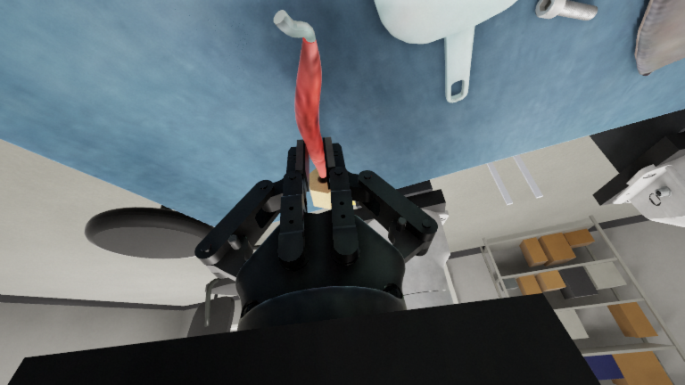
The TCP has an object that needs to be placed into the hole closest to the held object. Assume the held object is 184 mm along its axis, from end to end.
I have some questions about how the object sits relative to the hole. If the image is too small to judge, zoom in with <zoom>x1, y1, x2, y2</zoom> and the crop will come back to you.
<zoom>270, 130, 370, 230</zoom>
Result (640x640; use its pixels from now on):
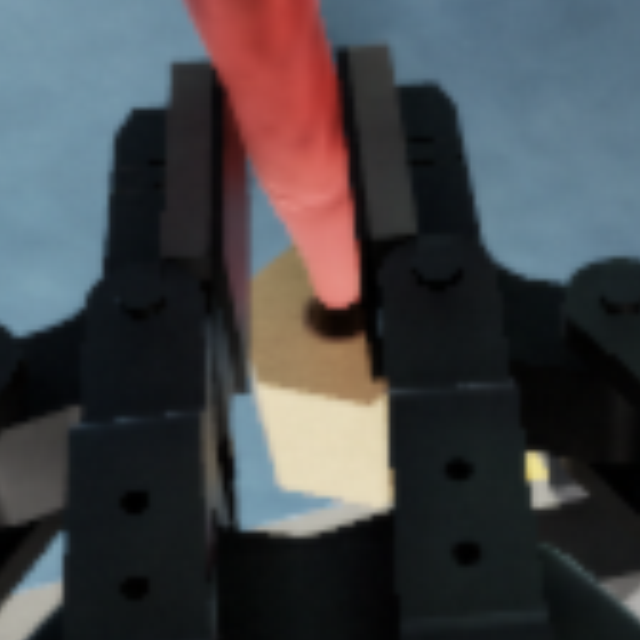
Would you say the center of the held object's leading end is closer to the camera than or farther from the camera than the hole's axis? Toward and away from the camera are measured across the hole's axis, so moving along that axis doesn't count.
Farther
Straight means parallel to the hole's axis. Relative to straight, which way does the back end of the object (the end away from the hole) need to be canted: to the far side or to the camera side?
Far side
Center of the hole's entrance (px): x=341, y=313
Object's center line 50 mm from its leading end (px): x=317, y=171
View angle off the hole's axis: 33°
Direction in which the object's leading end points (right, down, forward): [-0.02, 0.25, 0.97]
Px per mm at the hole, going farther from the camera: 4.9
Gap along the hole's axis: 6 mm
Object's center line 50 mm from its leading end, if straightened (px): x=314, y=87
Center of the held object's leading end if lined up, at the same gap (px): x=338, y=293
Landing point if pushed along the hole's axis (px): x=339, y=305
